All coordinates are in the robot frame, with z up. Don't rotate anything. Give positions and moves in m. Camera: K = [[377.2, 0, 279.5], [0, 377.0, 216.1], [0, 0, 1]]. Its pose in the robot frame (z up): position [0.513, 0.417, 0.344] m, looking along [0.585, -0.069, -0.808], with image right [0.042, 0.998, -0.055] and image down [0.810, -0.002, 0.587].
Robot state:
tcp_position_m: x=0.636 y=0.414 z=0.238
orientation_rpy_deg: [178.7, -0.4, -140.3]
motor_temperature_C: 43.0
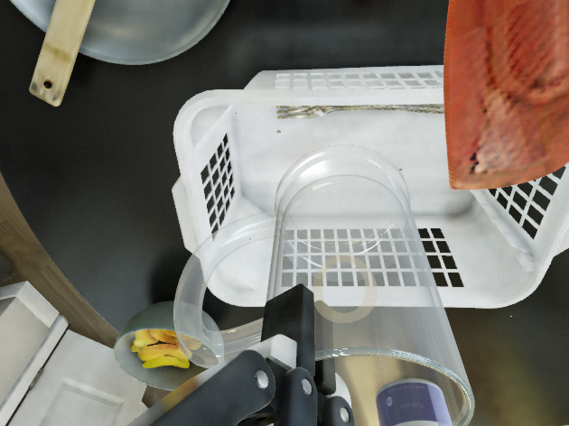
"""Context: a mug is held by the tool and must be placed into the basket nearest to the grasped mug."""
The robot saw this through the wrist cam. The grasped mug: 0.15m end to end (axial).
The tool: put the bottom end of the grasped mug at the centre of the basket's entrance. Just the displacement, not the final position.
x=0.018 y=0.028 z=-0.002

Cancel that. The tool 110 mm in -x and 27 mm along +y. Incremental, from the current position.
x=-0.110 y=0.027 z=0.000
